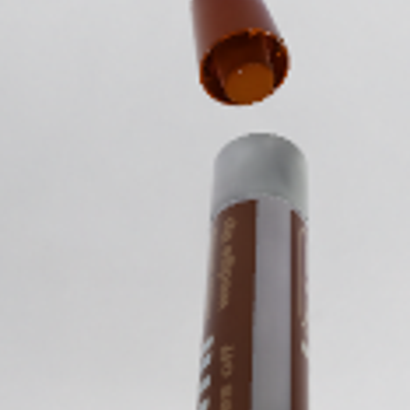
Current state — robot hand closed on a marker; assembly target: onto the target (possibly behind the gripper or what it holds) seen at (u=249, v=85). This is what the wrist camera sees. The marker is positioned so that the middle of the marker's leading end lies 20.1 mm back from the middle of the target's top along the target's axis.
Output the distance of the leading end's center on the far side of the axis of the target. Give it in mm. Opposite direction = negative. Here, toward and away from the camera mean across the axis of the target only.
3
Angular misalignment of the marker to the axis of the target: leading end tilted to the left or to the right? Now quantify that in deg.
Right, 12°
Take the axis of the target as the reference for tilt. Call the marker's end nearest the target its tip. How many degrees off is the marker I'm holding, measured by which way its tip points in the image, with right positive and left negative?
12°
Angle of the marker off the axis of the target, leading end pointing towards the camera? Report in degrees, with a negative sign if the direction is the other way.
-4
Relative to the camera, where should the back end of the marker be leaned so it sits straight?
Away from the camera
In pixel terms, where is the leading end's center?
(260, 169)
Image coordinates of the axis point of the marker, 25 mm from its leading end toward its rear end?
(257, 267)
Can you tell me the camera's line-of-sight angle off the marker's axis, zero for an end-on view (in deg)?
41°
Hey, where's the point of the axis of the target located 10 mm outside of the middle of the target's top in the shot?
(260, 118)
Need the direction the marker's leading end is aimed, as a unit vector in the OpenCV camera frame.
[0.06, -0.77, 0.64]
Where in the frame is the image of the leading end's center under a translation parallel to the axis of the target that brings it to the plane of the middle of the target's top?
(240, 101)
